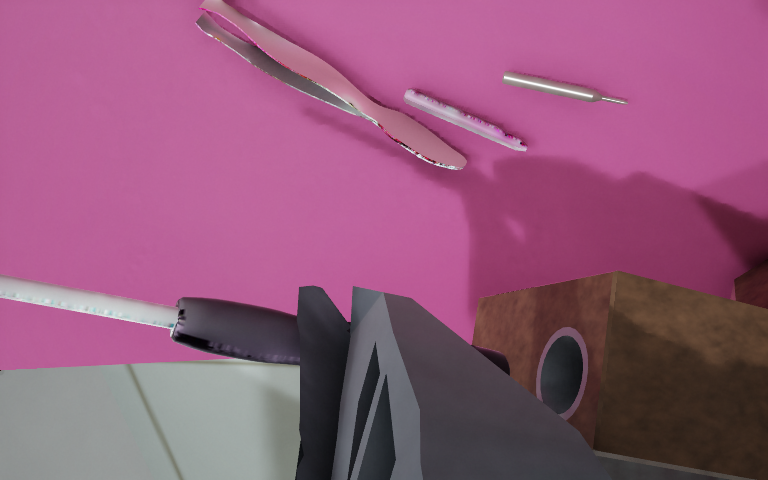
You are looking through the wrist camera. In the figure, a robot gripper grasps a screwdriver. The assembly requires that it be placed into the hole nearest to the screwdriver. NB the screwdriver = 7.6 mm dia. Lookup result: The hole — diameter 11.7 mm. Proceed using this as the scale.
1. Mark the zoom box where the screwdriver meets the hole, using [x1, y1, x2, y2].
[440, 280, 640, 480]
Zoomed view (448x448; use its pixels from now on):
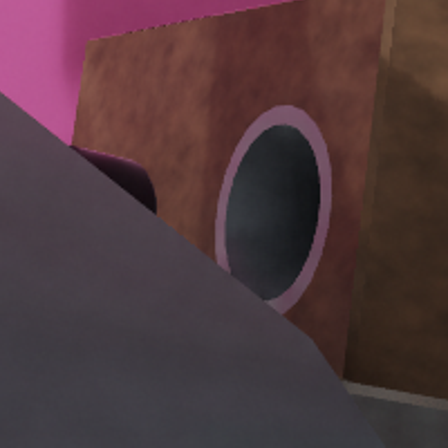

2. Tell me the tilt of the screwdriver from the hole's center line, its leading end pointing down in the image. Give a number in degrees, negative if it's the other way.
-1

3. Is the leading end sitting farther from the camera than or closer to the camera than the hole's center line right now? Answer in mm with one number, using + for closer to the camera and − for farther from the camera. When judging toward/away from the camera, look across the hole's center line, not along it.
0

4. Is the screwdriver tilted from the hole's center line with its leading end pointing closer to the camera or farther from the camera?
Farther

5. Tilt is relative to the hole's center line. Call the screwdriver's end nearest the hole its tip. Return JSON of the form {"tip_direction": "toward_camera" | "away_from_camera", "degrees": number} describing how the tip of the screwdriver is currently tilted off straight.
{"tip_direction": "away_from_camera", "degrees": 7}
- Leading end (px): (129, 215)
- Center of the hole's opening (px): (270, 212)
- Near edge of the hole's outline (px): (319, 221)
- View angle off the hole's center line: 60 degrees
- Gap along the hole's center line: 10 mm
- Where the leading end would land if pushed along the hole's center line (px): (267, 243)
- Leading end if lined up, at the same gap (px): (134, 183)
